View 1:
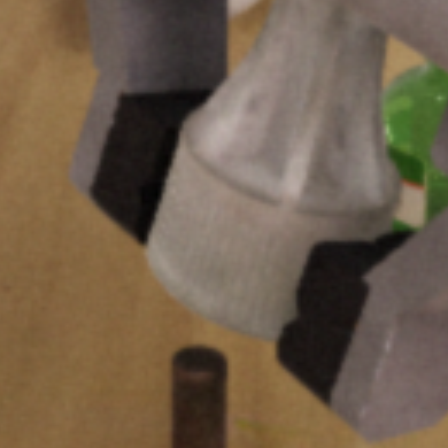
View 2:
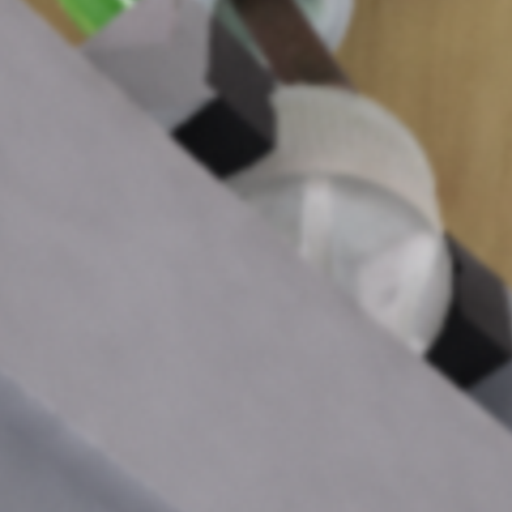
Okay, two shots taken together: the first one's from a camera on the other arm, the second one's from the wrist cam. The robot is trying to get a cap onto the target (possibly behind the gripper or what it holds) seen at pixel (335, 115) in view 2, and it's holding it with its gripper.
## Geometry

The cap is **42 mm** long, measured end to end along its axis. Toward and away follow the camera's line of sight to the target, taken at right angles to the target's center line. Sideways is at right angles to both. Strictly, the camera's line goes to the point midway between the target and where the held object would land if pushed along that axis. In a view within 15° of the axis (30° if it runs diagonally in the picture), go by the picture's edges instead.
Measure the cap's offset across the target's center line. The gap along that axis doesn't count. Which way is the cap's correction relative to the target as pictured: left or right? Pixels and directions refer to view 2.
Right
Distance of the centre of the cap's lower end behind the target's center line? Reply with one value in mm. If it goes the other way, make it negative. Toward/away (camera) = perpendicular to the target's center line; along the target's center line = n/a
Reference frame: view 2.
1
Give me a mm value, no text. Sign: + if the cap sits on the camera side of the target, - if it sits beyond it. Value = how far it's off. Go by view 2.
-1
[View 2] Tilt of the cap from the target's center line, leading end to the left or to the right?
right
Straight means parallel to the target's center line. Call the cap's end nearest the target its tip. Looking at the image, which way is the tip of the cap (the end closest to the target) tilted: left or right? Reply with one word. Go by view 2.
right
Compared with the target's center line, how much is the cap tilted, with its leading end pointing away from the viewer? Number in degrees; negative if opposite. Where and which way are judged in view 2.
9
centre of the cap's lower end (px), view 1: [258, 276]
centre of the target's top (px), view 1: [199, 358]
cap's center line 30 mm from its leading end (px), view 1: [319, 61]
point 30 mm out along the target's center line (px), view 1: [201, 130]
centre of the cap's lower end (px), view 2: [295, 204]
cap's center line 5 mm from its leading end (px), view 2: [298, 229]
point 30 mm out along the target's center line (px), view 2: [436, 270]
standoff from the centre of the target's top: 9 mm
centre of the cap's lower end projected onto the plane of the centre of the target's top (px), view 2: [270, 161]
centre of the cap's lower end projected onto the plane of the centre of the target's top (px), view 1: [257, 340]
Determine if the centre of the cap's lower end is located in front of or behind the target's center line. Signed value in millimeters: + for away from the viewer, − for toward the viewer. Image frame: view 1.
5
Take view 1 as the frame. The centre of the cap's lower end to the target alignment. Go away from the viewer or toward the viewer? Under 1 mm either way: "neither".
toward
